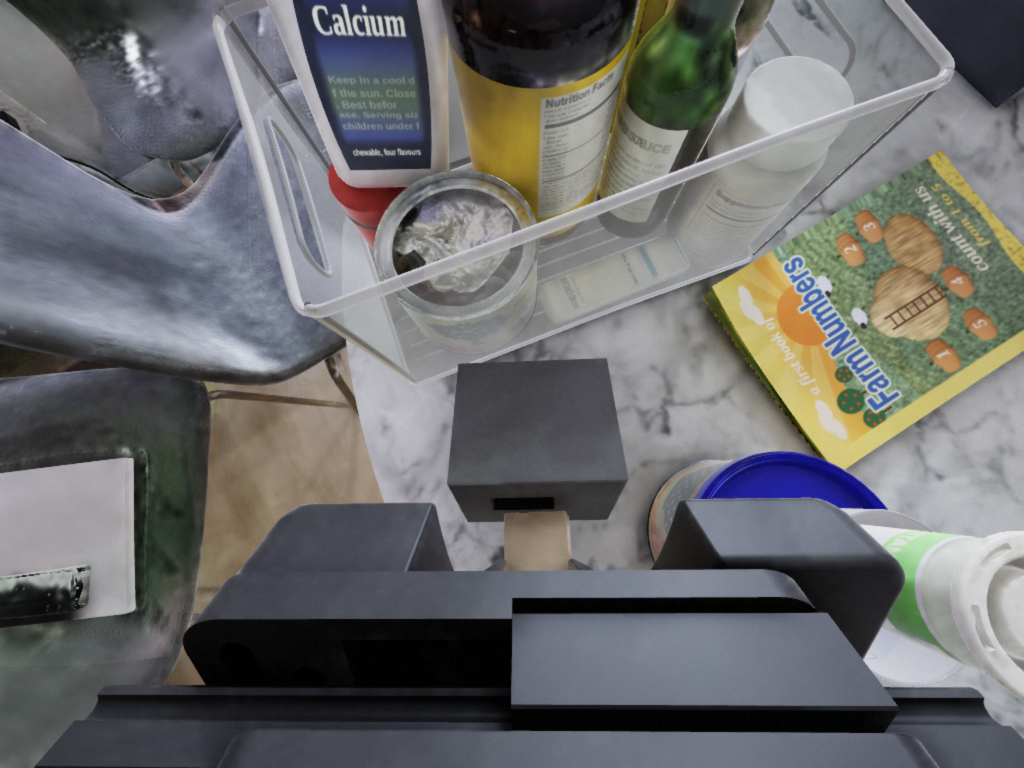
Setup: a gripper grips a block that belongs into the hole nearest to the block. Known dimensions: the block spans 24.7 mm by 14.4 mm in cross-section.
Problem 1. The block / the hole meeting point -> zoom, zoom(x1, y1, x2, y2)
zoom(480, 460, 630, 610)
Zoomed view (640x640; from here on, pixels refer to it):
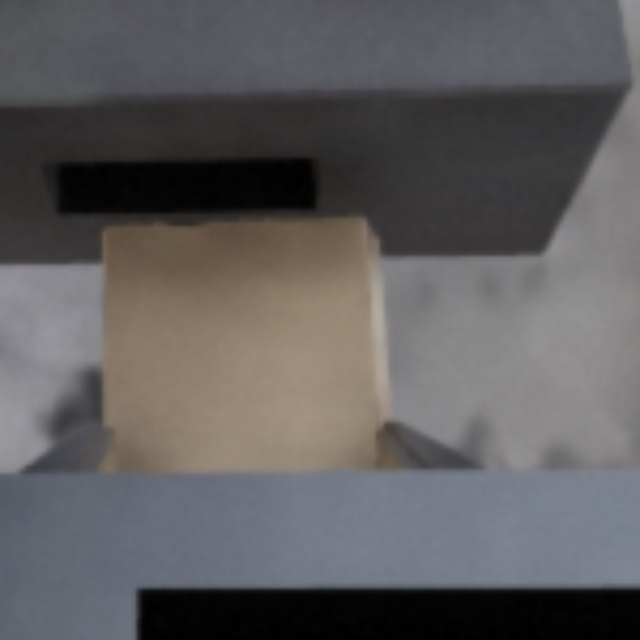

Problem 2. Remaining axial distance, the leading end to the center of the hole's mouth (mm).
4.2 mm

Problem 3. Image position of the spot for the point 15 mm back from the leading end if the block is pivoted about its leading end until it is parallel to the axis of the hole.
(251, 397)

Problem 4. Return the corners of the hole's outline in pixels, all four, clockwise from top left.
(39, 163), (322, 157), (316, 209), (56, 215)

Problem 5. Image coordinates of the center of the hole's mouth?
(183, 187)

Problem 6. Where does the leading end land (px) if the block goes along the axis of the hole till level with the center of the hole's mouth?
(242, 188)

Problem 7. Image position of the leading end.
(244, 231)

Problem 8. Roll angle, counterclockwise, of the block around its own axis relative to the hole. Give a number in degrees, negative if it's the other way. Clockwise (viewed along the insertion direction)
9

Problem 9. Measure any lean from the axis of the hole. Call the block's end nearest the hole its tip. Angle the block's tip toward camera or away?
away

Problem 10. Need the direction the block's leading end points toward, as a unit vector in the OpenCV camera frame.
[-0.01, -0.90, 0.44]

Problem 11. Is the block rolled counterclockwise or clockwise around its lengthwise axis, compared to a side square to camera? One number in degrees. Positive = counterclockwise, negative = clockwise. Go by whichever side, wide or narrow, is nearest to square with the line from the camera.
9

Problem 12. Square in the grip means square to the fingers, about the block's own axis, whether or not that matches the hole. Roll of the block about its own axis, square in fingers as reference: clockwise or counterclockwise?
Counterclockwise
